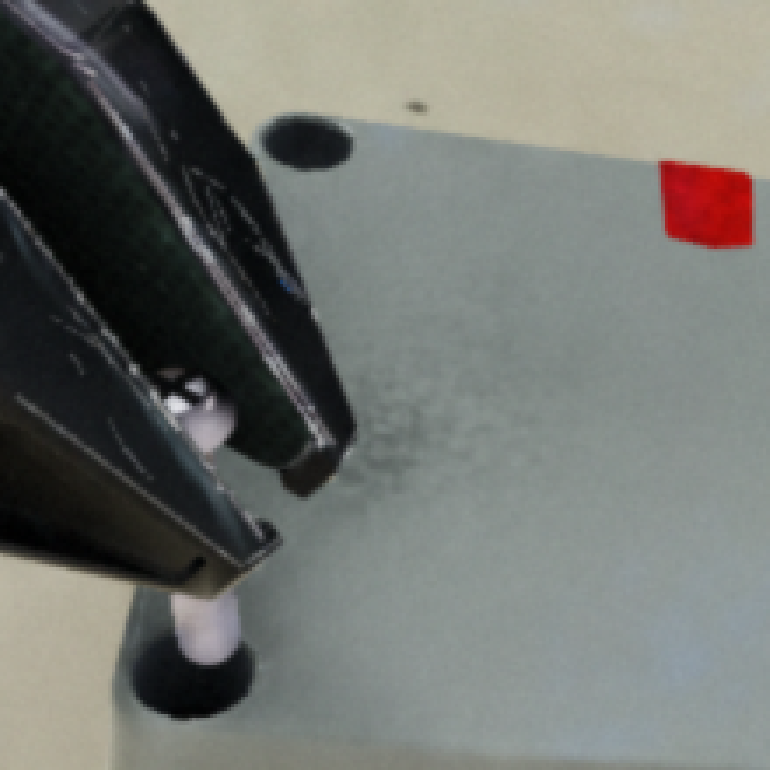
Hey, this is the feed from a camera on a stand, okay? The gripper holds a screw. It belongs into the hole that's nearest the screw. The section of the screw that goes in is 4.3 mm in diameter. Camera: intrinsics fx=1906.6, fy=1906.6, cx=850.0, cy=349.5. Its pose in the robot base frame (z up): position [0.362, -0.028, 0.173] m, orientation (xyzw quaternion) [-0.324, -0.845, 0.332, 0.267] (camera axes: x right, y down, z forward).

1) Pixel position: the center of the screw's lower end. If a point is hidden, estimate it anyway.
(211, 647)
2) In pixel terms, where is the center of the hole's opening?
(193, 669)
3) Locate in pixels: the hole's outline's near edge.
(191, 717)
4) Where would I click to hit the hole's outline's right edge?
(254, 668)
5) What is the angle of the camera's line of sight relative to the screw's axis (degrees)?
43
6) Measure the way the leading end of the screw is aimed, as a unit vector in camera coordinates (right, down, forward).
[-0.10, 0.78, 0.62]
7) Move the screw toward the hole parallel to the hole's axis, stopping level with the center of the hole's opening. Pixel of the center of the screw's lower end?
(211, 653)
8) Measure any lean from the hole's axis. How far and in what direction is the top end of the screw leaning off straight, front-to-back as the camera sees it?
4° away from the camera
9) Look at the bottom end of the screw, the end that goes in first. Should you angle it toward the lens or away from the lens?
away
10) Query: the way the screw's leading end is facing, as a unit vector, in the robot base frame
[-0.06, 0.13, -0.99]
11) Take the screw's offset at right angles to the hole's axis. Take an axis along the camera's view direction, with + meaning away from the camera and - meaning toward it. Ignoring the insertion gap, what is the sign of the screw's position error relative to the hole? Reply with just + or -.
+
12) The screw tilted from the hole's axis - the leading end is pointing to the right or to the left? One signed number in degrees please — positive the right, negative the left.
7
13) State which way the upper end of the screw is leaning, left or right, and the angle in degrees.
Left, 7 degrees
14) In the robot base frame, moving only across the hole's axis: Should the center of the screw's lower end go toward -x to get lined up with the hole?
no
